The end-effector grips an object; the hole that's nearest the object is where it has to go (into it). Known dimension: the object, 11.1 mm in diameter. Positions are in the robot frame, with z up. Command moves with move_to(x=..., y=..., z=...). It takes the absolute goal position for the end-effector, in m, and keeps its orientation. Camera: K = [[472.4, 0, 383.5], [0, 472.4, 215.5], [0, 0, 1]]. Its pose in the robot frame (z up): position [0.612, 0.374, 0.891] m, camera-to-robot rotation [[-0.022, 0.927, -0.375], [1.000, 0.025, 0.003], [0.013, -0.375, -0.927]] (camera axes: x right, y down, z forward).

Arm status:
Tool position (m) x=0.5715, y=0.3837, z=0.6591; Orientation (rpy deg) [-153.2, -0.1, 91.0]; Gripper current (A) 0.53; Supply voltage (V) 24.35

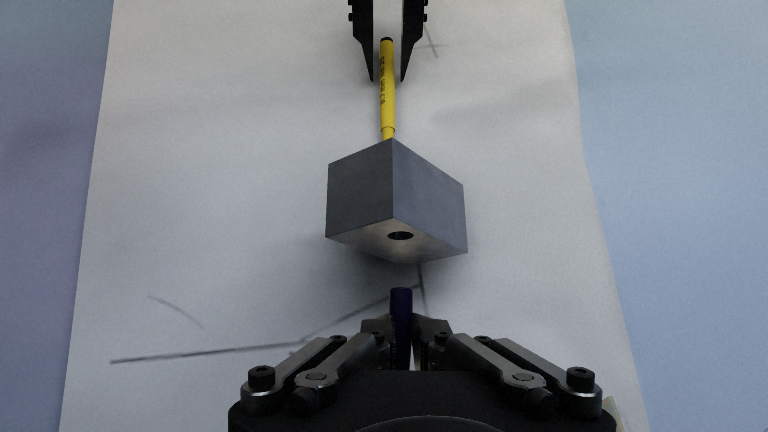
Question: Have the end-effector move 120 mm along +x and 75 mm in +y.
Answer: move_to(x=0.6915, y=0.4587, z=0.6591)
